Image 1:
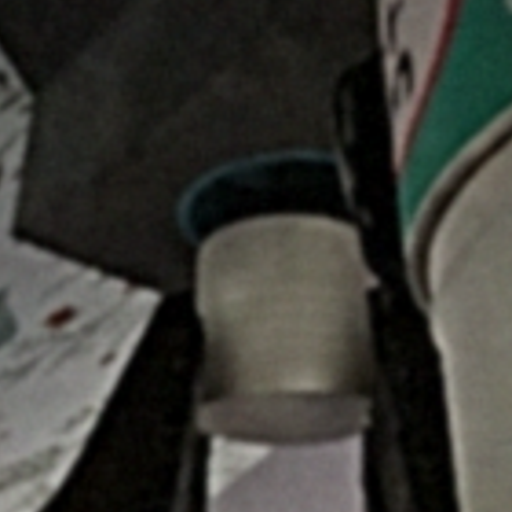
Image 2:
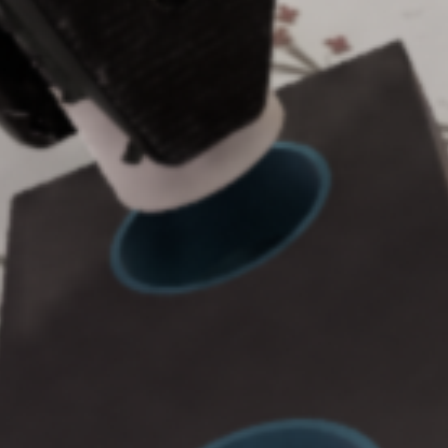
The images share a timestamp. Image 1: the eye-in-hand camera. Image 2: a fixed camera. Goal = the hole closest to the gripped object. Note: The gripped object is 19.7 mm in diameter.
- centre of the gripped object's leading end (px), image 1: (286, 257)
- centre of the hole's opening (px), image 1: (285, 214)
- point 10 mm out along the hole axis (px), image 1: (292, 285)
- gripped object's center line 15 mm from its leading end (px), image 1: (288, 375)
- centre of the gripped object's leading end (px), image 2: (200, 152)
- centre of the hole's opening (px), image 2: (218, 214)
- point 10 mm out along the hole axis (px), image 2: (180, 142)
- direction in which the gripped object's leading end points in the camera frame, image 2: [0.47, 0.77, 0.44]
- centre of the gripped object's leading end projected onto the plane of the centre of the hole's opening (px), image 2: (226, 204)
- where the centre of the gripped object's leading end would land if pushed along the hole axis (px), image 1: (282, 207)
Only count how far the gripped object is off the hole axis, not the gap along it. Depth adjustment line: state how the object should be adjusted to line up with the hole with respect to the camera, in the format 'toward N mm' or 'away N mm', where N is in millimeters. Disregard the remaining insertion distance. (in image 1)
away 1.8 mm
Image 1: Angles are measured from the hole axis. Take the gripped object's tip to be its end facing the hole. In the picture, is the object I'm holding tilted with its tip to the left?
No
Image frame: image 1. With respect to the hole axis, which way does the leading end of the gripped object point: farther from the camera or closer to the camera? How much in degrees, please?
1.2 degrees closer
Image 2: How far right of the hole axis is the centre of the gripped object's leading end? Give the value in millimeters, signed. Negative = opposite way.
1.4
